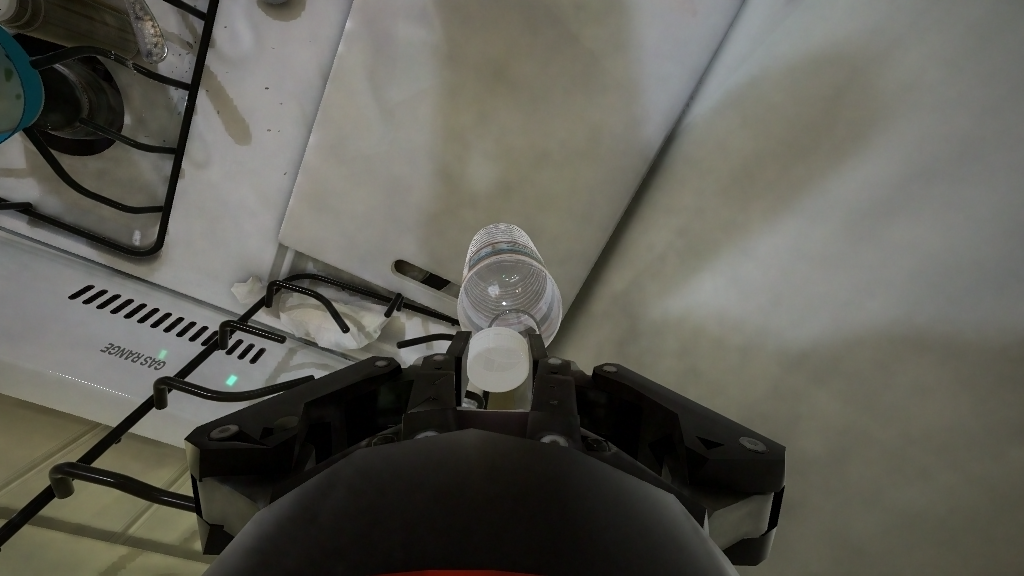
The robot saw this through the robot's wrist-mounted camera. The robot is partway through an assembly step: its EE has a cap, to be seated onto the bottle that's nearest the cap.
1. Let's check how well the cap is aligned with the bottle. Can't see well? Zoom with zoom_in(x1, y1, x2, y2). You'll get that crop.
zoom_in(420, 260, 570, 410)
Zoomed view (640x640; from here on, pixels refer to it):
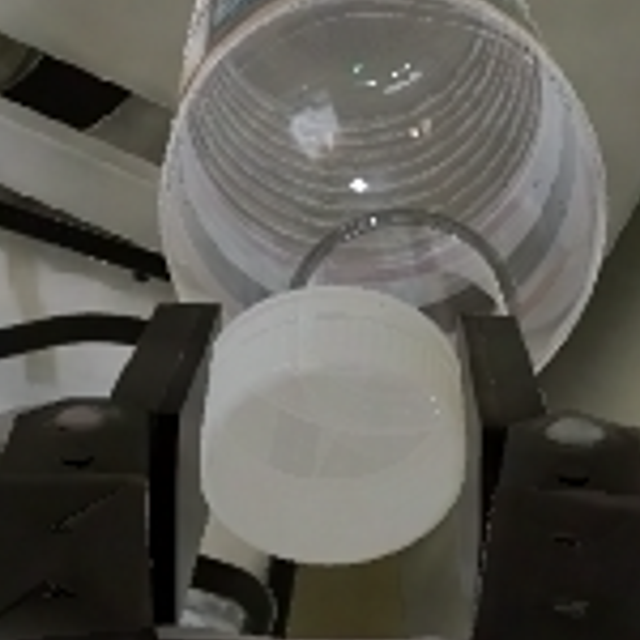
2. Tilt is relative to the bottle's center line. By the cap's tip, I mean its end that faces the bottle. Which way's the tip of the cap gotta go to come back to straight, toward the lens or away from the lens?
Away
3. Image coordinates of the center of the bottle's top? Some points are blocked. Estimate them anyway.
(403, 322)
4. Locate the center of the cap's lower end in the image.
(331, 392)
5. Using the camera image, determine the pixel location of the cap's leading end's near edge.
(316, 285)
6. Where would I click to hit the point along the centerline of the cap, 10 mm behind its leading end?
(332, 455)
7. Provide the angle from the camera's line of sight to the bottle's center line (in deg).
26
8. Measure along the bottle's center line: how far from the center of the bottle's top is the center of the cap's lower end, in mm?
16.7 mm
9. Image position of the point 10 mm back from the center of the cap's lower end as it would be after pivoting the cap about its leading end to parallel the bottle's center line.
(334, 439)
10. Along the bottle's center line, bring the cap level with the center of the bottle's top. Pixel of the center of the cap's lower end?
(327, 325)
